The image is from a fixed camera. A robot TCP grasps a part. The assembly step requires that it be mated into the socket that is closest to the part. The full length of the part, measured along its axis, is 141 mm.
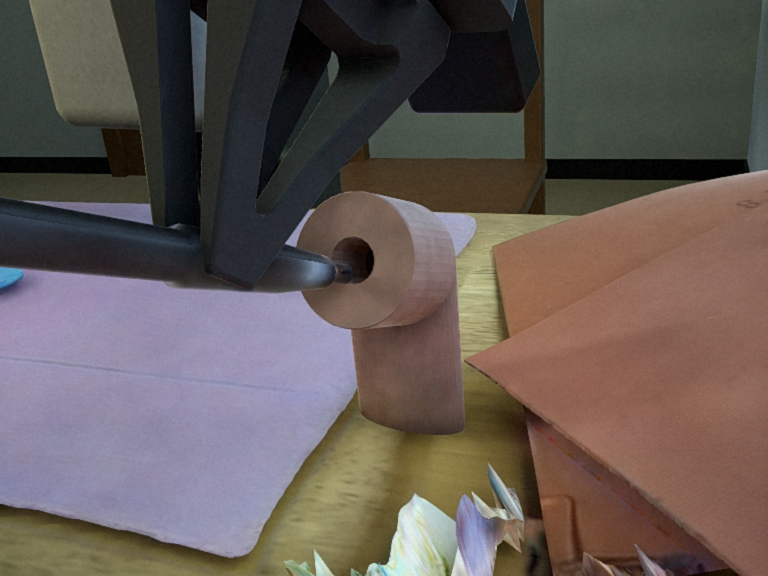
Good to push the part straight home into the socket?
Not yet. Tilt the part's rear end 3° down in the image and 3° closer to the camera, pivoting on its leading end. Move the part 4 mm up in the image. Then push it straight in.
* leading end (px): [344, 274]
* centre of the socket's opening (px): [352, 260]
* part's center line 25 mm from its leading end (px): [290, 266]
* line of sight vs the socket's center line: 28°
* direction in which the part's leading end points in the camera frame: [0.49, 0.05, 0.87]
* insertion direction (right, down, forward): [0.44, 0.00, 0.90]
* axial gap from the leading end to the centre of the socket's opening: 2 mm
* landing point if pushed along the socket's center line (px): [349, 274]
